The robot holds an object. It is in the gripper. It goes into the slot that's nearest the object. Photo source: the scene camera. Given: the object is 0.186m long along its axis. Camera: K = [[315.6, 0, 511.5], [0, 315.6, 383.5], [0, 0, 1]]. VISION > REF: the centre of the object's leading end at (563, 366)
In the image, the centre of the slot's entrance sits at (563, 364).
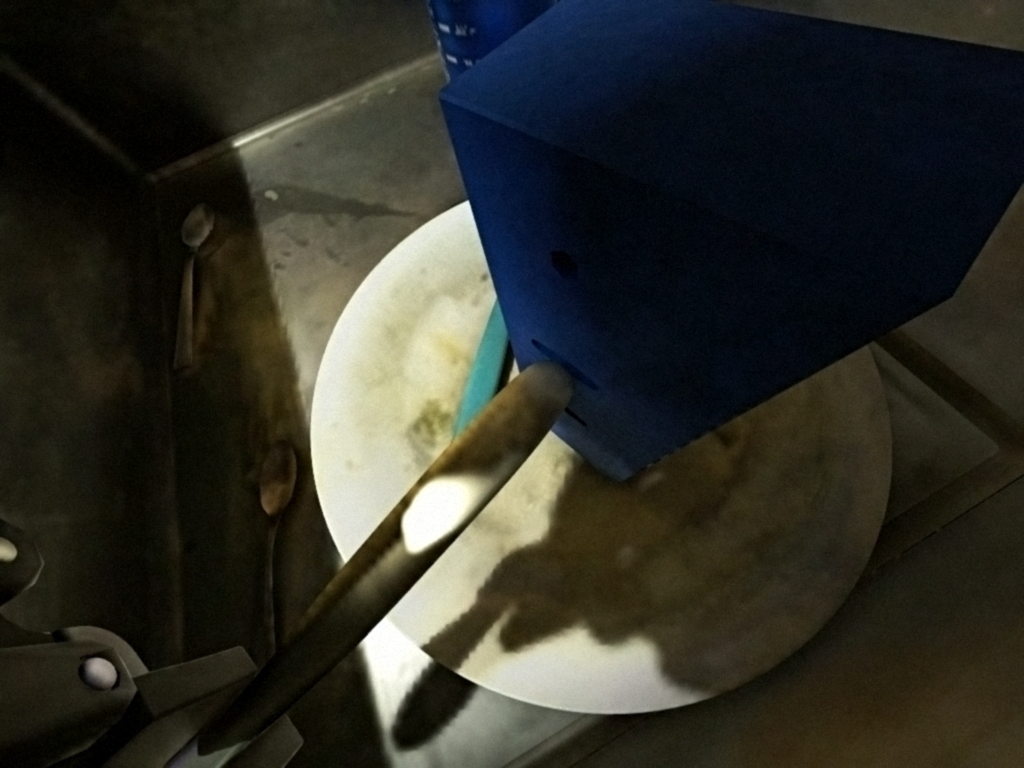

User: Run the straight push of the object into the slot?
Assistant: Not yet. Swing the object's back end 5 deg closer to the camera, pivoting on its leading end. Then push it straight in.
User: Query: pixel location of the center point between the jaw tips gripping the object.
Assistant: (218, 747)
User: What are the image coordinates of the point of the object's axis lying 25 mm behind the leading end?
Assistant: (495, 441)
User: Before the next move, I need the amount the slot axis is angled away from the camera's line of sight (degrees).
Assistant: 70
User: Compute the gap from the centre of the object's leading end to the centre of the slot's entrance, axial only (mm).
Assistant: 0.6
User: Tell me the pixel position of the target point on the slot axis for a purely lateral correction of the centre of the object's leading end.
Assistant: (561, 365)
